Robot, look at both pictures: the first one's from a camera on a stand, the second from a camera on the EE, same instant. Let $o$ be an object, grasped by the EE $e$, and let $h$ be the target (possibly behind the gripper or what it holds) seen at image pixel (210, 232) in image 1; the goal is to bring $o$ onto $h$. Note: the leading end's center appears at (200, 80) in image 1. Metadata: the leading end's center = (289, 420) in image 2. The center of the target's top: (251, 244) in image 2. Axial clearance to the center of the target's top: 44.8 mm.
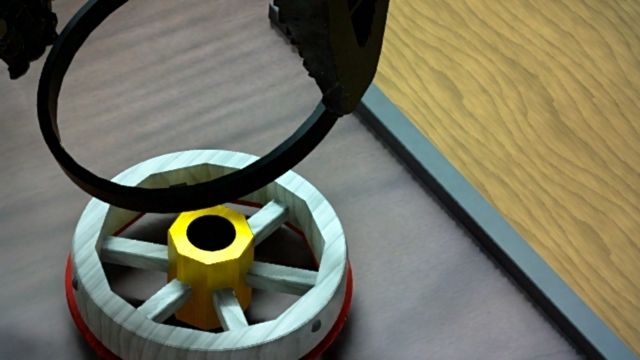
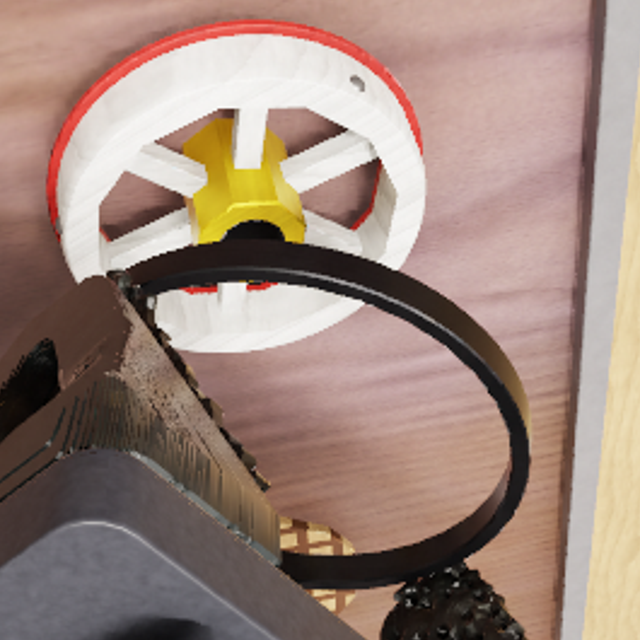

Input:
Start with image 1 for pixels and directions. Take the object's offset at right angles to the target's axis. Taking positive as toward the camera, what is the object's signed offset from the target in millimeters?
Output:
-4.3 mm
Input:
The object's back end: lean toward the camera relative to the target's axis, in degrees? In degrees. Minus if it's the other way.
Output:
7
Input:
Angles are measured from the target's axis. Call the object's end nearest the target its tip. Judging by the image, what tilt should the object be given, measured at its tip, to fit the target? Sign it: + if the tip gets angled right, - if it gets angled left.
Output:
-19°
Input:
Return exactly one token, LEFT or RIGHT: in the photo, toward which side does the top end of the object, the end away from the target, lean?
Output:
LEFT
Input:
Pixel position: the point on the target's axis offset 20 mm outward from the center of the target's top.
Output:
(212, 173)
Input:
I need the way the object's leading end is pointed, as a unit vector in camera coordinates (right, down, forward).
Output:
[0.26, 0.59, 0.77]
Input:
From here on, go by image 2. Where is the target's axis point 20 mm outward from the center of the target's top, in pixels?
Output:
(270, 326)
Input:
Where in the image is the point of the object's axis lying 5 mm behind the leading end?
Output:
(284, 445)
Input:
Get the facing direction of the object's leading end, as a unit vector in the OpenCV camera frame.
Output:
[0.17, -0.73, 0.66]
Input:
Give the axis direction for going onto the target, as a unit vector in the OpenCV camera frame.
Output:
[-0.17, -0.75, 0.64]
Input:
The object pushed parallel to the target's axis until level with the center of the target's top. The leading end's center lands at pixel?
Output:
(242, 223)
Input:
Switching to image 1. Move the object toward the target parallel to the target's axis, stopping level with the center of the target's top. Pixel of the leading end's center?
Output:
(196, 219)
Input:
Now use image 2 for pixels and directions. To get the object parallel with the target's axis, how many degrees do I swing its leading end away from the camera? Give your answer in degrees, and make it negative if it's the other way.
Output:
-5
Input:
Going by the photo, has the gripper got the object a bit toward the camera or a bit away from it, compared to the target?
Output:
A bit toward the camera, 5.5 mm.
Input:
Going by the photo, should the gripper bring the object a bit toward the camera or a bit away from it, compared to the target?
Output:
A bit away from the camera, 5.5 mm.
